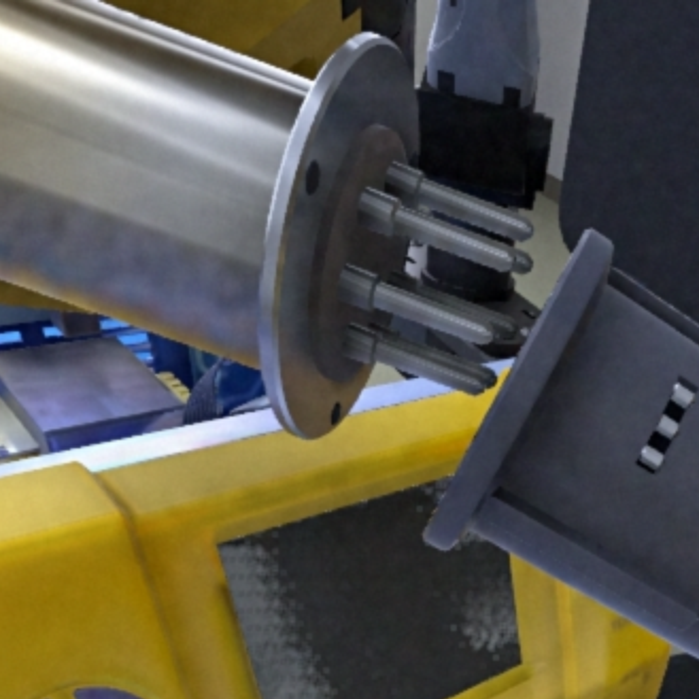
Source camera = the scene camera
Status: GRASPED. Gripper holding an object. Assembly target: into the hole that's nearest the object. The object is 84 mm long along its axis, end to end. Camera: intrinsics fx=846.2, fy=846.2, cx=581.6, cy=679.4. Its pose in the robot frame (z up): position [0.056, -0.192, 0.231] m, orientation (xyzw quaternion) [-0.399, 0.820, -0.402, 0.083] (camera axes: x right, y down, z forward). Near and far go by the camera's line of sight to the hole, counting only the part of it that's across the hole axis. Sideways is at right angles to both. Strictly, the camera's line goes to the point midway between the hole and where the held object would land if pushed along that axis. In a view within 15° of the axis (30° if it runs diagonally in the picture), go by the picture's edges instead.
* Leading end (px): (509, 315)
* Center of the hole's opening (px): (500, 389)
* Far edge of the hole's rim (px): (502, 386)
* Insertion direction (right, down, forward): [0.86, 0.45, 0.24]
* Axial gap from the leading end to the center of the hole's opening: 2 mm
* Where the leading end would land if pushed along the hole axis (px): (532, 329)

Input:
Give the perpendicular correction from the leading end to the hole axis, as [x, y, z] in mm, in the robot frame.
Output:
[4.6, -1.5, -7.3]

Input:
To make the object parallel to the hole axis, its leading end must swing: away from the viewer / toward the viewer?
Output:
Away

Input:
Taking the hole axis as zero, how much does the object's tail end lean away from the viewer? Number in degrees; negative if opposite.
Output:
7

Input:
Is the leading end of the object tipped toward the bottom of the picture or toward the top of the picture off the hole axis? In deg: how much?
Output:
12° up

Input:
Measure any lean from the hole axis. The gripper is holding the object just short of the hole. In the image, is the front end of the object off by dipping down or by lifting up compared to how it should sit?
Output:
up

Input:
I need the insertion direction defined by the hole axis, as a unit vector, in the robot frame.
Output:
[-0.73, -0.60, -0.33]

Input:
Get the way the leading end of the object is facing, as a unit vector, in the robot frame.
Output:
[-0.79, -0.60, -0.10]

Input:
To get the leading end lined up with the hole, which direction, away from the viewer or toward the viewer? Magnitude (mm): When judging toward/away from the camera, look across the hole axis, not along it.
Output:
Unclear from this view: probably between 1 mm away and 23 mm away. I'd look again from closer, or from another side.

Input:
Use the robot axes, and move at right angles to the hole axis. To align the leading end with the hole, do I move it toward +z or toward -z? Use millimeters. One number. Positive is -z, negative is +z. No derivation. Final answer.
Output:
7

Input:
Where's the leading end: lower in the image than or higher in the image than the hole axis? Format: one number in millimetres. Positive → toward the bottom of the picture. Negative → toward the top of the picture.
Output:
-5

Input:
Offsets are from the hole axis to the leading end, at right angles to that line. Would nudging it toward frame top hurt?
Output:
Yes
